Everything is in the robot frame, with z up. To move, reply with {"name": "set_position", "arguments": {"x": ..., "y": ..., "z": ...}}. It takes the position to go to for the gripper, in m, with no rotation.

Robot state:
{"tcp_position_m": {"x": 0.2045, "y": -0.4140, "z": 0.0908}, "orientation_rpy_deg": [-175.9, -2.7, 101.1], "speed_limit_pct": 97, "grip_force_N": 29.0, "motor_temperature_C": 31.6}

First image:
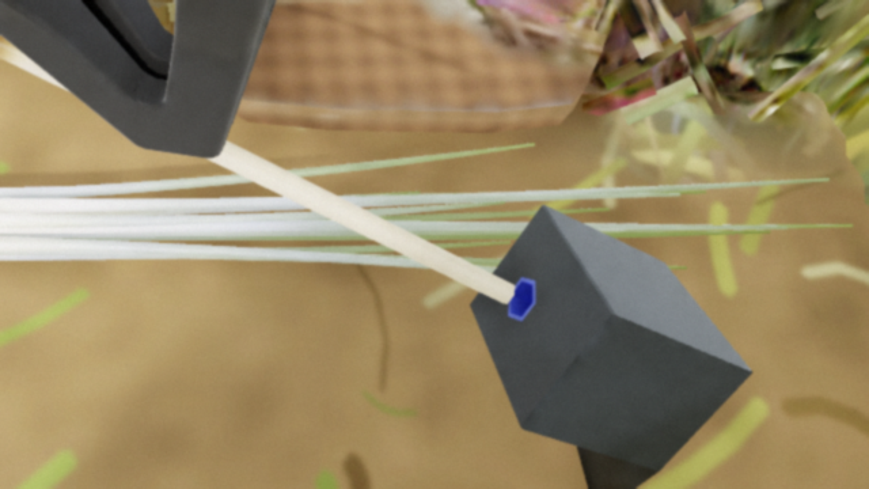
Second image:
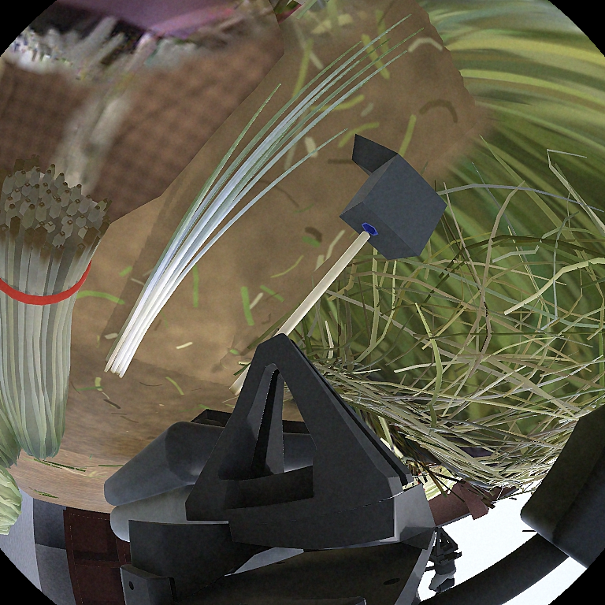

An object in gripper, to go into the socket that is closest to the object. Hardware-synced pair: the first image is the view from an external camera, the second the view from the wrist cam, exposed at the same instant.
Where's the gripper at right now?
{"x": 0.2045, "y": -0.4140, "z": 0.0908}
